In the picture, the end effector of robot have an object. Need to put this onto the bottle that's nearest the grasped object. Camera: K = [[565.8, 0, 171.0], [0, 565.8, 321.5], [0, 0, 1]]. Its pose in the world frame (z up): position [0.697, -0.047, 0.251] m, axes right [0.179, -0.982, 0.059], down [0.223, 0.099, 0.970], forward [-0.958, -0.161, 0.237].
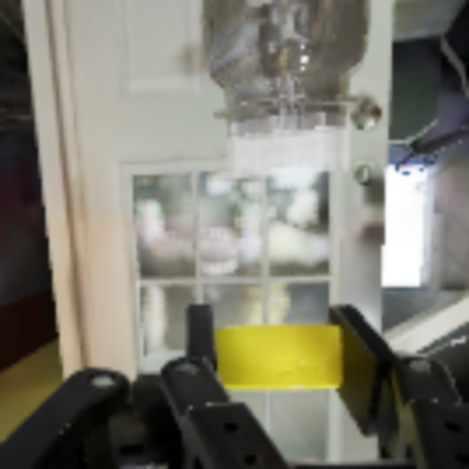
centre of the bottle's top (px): (286, 174)
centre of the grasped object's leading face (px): (276, 328)
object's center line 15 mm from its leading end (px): (277, 382)
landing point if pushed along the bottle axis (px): (273, 175)
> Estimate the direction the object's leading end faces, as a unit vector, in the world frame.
[-0.29, -0.10, -0.95]
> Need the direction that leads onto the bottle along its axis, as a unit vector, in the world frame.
[0.00, 0.00, -1.00]
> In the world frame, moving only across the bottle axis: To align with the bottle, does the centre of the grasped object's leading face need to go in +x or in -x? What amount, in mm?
Can't tell exactly from this view: somewhere between 0.0 mm and 11.0 mm +x. A closer look or another angle would help.
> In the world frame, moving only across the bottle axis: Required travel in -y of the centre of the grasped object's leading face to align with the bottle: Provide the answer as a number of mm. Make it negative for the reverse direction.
0.2
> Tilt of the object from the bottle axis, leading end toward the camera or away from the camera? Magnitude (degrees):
away, 18 deg
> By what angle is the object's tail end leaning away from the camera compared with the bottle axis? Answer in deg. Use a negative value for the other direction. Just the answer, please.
-18
